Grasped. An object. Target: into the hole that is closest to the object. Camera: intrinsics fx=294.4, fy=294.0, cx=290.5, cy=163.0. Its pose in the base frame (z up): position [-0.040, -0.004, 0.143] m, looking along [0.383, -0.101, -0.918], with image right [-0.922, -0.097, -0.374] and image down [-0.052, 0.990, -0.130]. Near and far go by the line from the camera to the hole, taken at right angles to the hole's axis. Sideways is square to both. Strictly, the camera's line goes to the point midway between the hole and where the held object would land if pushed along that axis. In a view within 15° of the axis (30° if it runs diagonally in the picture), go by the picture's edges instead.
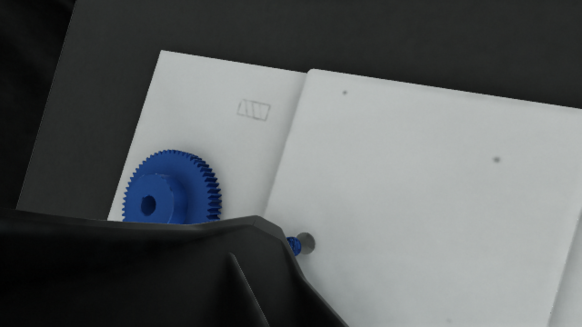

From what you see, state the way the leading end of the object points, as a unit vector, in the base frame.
[-0.11, 0.00, -0.99]
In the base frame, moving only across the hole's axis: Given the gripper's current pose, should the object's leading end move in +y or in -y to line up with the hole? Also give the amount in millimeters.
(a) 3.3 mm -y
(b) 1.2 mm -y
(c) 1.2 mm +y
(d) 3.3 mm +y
b
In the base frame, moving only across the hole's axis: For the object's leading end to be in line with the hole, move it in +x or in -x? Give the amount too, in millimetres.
3.4 mm -x
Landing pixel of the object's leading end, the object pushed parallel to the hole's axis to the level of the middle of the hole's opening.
(297, 245)
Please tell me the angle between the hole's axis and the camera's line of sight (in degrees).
20.6
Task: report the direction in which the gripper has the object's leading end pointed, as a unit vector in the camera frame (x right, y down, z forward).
[0.47, 0.14, 0.87]
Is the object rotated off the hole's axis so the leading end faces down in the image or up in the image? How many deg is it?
Hard to tell from this view: somewhere between 16.0 deg up and 19.0 deg down. A closer look or another angle would help.
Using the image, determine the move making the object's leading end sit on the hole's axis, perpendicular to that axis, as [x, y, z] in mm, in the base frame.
[-3.4, -1.2, 0.0]
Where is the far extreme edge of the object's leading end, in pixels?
(284, 249)
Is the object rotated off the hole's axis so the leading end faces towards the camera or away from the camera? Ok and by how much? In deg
Can't tell exactly from this view: probably between 20.0 deg towards and 15.0 deg away. I'd look again from closer, or from another side.
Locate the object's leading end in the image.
(292, 246)
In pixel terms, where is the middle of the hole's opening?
(304, 243)
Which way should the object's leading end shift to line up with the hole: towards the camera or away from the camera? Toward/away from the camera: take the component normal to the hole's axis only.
towards
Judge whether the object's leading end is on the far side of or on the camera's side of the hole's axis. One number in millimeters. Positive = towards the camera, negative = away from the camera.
-3.6
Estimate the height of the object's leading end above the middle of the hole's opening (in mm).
5.0
